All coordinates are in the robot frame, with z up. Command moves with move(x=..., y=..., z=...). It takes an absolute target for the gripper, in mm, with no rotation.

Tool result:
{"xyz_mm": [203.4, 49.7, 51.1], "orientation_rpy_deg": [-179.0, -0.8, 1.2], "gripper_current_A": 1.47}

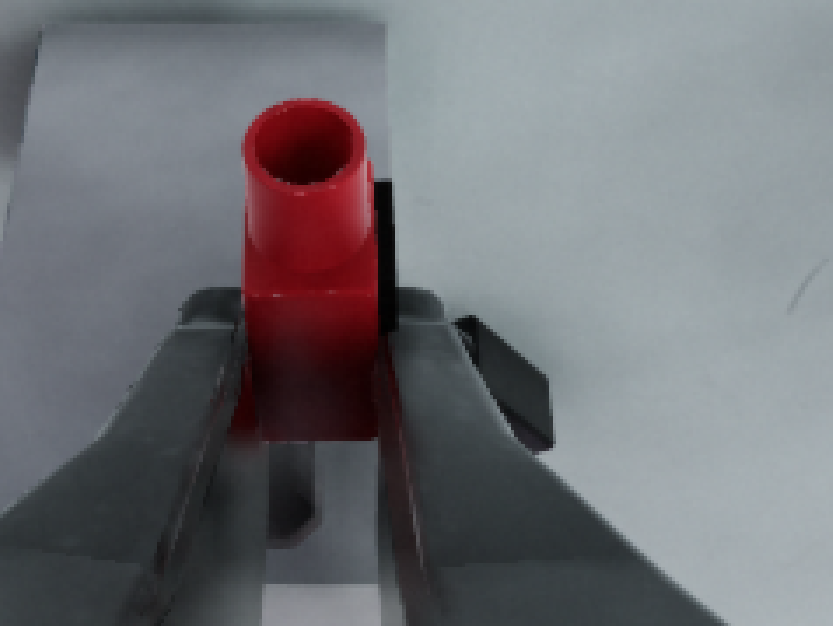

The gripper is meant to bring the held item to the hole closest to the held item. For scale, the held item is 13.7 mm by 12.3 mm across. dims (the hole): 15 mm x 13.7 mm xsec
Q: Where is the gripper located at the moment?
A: [203.4, 49.7, 51.1]
